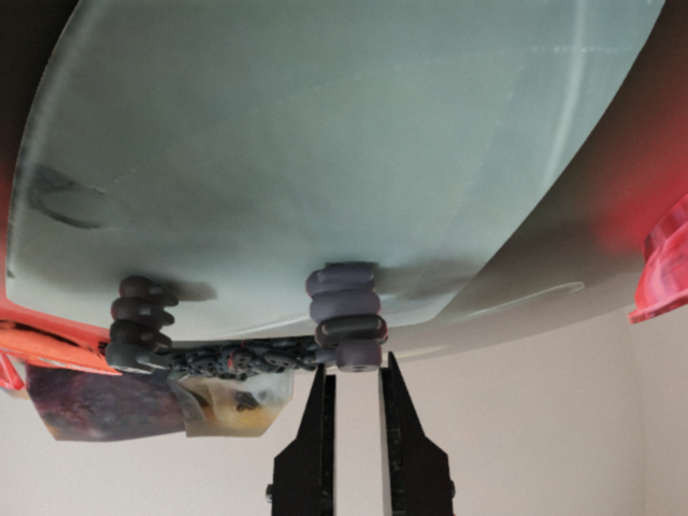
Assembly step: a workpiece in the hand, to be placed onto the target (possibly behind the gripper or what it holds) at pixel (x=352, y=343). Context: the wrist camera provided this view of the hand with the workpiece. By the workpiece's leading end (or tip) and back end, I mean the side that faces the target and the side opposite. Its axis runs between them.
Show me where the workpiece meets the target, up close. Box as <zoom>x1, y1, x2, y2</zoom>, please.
<zoom>300, 290, 430, 420</zoom>
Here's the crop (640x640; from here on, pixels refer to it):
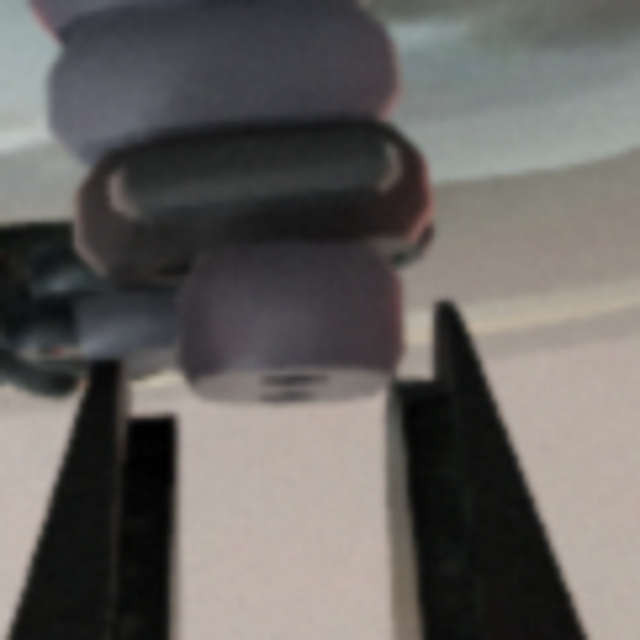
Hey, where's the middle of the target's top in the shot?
[260, 262]
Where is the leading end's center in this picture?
[288, 273]
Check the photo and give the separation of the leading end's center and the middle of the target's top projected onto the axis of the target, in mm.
1
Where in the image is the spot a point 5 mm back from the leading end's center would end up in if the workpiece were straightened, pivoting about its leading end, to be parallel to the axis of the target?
[297, 353]
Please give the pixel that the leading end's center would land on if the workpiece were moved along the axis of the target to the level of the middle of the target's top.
[286, 259]
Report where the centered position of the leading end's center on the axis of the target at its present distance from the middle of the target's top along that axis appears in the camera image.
[261, 276]
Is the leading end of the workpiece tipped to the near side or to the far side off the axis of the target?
far side
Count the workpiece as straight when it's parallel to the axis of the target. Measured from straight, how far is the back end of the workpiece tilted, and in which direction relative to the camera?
2°, toward the camera
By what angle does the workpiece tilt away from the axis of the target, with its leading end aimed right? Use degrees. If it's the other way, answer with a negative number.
5
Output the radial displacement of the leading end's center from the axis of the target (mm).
2
